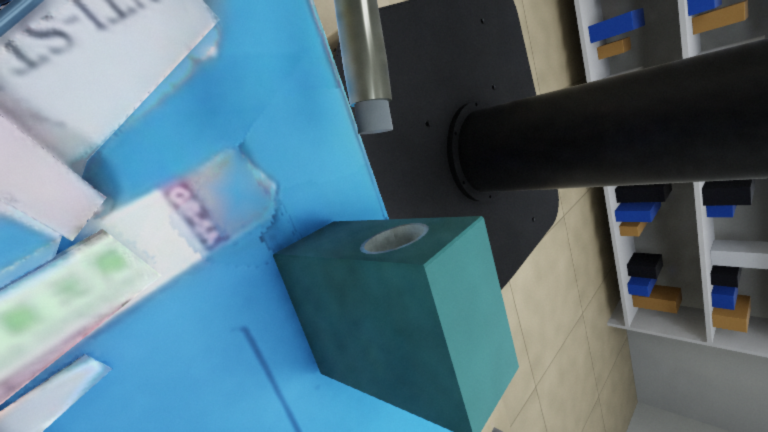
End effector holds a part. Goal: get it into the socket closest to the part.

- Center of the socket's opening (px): (394, 237)
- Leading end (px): (375, 131)
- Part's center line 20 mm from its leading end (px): (360, 33)
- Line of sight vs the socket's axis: 71.6°
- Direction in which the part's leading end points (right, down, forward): [0.15, 0.98, 0.12]
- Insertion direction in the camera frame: [0.29, 0.92, 0.25]
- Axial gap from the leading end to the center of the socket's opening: 25 mm
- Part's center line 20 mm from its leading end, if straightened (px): (346, 33)
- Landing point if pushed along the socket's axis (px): (407, 237)
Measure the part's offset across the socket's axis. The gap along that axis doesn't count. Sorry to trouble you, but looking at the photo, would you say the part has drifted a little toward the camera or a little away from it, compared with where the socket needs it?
toward
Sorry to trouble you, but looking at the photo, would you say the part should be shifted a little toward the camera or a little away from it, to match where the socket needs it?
away
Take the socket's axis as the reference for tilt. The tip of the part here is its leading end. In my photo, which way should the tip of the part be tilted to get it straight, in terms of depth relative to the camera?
Away from the camera
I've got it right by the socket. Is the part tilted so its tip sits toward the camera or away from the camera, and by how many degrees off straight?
Tip toward the camera, 7.8°
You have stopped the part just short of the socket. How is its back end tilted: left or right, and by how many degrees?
Right, 8.2°
